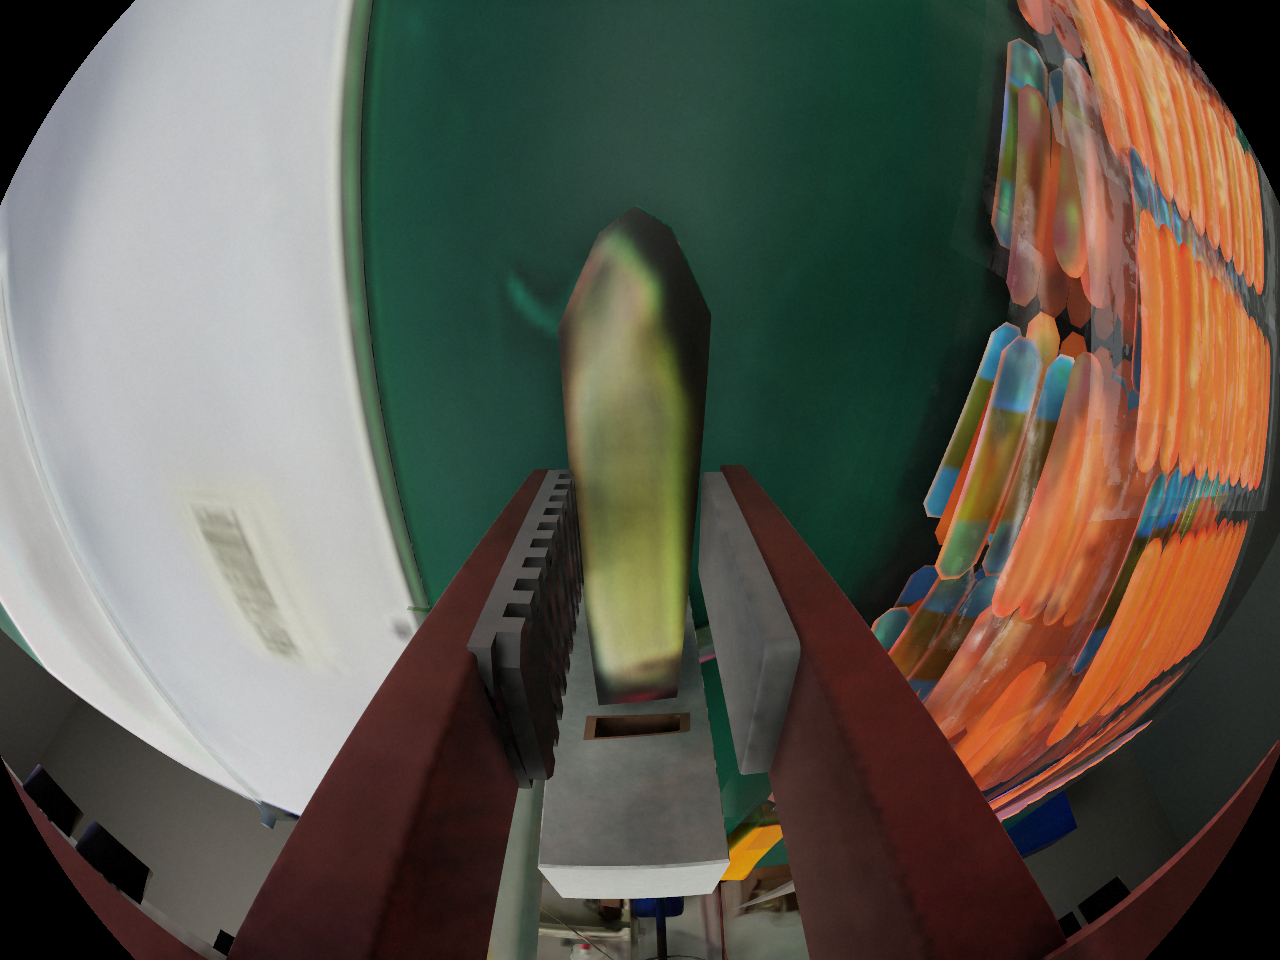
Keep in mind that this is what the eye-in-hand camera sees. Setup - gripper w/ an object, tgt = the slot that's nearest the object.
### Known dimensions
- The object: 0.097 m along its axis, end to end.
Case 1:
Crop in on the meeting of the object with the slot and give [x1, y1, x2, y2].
[430, 390, 830, 790]
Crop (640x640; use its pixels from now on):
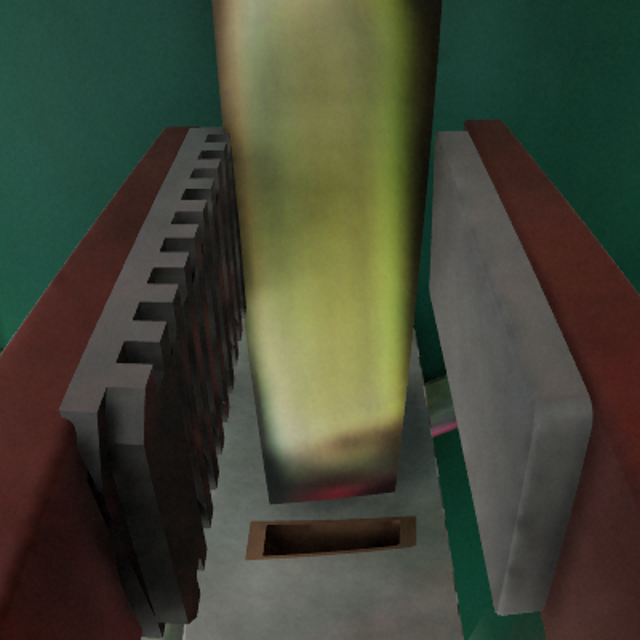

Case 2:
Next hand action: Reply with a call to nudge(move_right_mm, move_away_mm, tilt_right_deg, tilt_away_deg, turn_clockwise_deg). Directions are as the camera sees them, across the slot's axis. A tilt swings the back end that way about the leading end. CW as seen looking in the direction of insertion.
nudge(-0.3, -5.3, 0, 1, 0)

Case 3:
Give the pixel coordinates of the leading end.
(333,490)

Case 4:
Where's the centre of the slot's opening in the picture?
(332,539)

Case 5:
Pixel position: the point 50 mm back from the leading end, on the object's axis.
(325,205)

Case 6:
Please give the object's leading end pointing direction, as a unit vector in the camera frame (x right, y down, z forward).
[0.01, 0.86, 0.51]

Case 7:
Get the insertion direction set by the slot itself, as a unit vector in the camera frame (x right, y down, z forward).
[0.01, 0.87, 0.49]

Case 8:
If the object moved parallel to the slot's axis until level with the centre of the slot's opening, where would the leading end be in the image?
(333,508)
